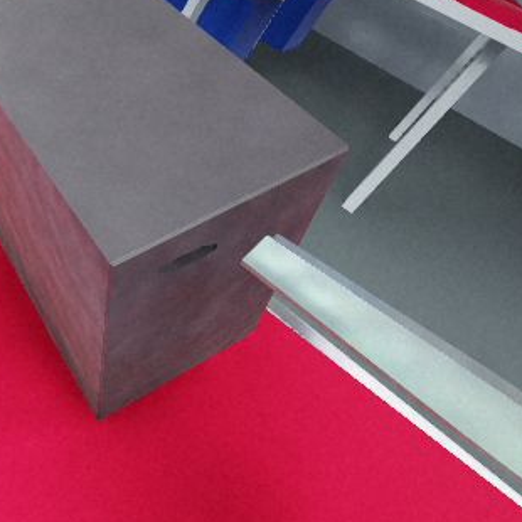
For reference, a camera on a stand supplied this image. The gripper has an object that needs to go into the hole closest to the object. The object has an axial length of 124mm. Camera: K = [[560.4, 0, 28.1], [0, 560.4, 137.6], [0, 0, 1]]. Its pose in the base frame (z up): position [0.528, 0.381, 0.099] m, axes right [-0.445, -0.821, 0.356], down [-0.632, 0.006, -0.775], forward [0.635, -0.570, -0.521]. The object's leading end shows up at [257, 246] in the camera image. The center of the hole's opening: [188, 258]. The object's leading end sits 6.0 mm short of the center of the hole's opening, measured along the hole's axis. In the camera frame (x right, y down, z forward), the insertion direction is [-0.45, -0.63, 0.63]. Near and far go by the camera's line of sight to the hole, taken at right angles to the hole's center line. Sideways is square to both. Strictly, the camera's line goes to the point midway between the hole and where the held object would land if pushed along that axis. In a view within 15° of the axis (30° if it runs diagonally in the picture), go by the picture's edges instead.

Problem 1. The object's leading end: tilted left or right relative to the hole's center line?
left
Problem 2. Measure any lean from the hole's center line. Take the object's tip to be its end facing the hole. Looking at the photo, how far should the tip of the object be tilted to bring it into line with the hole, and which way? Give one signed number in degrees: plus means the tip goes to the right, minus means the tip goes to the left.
13°
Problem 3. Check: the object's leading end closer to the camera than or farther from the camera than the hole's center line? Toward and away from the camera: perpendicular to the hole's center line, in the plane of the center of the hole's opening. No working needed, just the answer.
closer
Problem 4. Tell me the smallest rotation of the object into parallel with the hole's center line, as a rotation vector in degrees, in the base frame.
[0, -7, -13]
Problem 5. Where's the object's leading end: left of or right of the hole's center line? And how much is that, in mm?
right, 7.6 mm
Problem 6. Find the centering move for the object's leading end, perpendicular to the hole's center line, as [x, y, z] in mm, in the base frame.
[0.0, 0.2, -9.0]
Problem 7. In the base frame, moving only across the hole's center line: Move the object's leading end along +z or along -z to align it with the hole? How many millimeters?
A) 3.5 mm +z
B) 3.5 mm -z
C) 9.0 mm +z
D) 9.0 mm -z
D
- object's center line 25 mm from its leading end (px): [481, 407]
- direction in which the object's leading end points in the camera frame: [-0.66, -0.52, 0.54]
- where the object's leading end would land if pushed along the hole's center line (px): [224, 211]
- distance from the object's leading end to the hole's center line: 9.0 mm
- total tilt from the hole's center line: 15°
